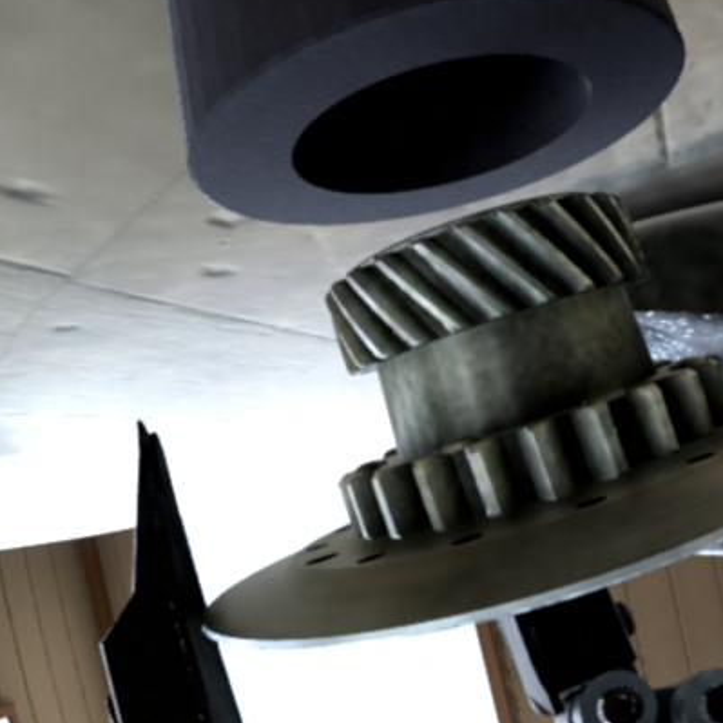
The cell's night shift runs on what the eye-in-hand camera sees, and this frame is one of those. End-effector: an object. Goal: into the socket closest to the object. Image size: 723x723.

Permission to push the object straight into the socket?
Not yet. Swing the object's tail end 4.0° to the left and 5.5° nearer to the camera, pivoting on its leading end. Then guide it straight in.
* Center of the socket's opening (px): (443, 133)
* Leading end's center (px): (470, 240)
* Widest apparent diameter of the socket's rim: 308 px
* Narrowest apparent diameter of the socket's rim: 120 px
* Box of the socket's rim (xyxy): [291, 54, 591, 194]
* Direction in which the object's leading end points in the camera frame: [-0.31, -0.95, 0.10]
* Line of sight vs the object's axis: 80.4°
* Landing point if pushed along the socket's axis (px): (442, 134)
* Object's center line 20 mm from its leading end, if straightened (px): (503, 368)
